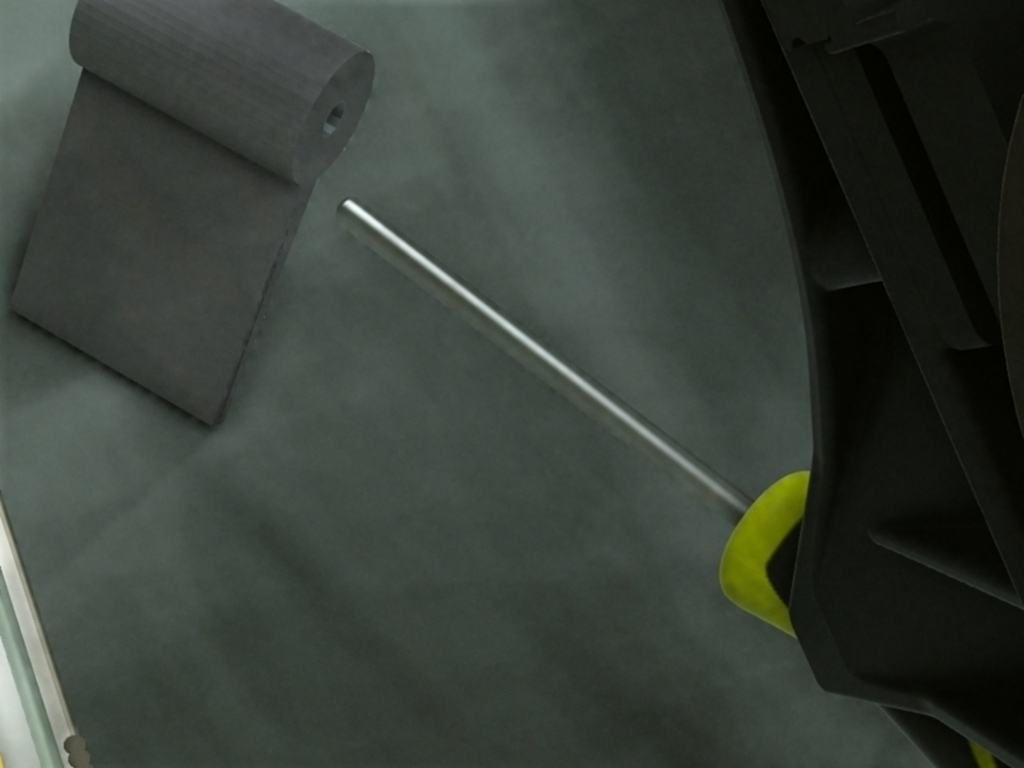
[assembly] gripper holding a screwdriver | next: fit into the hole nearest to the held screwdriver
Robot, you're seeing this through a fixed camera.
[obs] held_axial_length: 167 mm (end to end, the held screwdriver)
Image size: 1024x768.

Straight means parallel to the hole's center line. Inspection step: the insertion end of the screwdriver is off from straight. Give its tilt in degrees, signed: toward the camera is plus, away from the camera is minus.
-10°

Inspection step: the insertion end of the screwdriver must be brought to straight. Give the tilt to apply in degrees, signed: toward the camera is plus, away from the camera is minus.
10°

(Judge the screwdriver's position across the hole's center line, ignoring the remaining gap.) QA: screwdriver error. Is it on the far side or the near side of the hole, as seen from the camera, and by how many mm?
Far side, 1.5 mm

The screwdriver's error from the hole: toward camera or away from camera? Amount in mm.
Away from camera, 1.5 mm.

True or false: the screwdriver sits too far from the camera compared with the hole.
True

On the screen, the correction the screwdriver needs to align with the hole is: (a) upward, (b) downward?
(a) upward

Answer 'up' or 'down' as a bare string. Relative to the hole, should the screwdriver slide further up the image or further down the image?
up

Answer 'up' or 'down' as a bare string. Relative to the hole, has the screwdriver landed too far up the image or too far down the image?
down

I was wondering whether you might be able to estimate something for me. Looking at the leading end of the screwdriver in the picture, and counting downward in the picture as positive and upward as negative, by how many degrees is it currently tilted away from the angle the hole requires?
-7°
